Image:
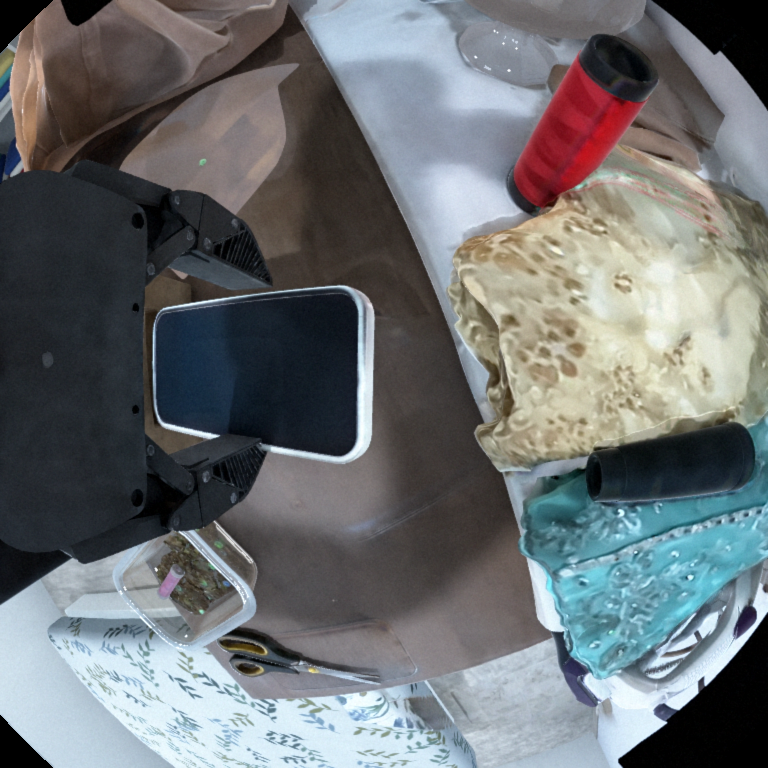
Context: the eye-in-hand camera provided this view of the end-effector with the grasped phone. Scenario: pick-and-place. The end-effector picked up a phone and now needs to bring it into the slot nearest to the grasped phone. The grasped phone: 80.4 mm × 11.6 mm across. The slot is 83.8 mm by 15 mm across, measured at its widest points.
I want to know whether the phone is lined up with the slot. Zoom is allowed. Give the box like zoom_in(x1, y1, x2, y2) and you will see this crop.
zoom_in(0, 160, 420, 580)
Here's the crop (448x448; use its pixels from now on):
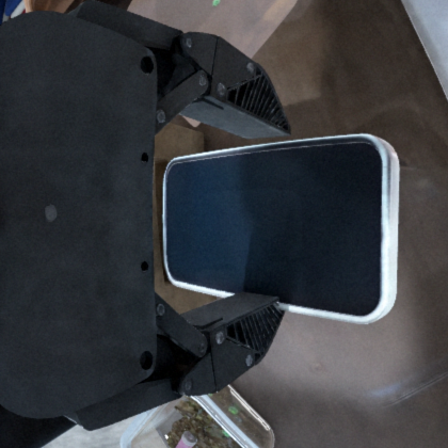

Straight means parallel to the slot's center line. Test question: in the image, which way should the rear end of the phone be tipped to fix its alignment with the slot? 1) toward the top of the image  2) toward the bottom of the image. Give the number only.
1

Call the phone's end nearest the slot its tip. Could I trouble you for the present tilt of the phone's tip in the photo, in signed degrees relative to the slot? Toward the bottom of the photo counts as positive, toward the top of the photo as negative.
-5°

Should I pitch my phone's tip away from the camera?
No.

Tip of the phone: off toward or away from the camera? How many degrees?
Away, 18°

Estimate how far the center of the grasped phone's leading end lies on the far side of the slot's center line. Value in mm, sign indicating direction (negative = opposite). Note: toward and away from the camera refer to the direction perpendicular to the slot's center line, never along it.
-0.5

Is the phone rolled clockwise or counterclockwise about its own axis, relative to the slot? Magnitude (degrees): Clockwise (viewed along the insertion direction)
1 degree clockwise
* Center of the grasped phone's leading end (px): (168, 221)
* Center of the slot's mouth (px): (164, 221)
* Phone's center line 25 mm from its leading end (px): (189, 222)
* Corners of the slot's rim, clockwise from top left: (154, 157), (168, 159), (178, 282), (165, 286)
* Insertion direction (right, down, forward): [-1.00, 0.07, 0.05]
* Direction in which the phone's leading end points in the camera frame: [-0.94, -0.05, 0.34]
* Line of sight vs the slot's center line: 50 degrees
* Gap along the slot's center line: 4.1 mm
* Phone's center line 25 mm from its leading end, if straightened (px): (197, 218)
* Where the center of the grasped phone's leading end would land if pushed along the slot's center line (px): (164, 222)
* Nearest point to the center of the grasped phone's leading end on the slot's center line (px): (169, 220)
